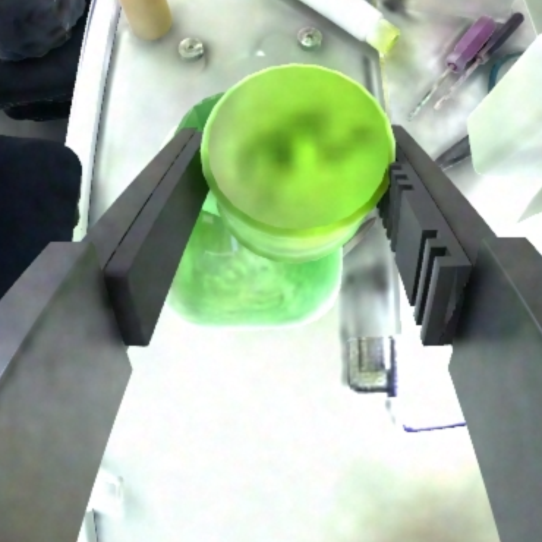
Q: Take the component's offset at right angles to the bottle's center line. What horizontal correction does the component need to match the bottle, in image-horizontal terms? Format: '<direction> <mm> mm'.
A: left 15 mm
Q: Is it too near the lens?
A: Yes
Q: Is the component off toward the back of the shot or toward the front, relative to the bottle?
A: Toward the front
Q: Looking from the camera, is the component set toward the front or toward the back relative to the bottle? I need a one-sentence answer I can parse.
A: It is set toward the front.
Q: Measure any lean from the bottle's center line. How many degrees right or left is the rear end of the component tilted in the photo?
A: 4° left.
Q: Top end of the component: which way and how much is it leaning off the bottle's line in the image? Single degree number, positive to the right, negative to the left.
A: -4°
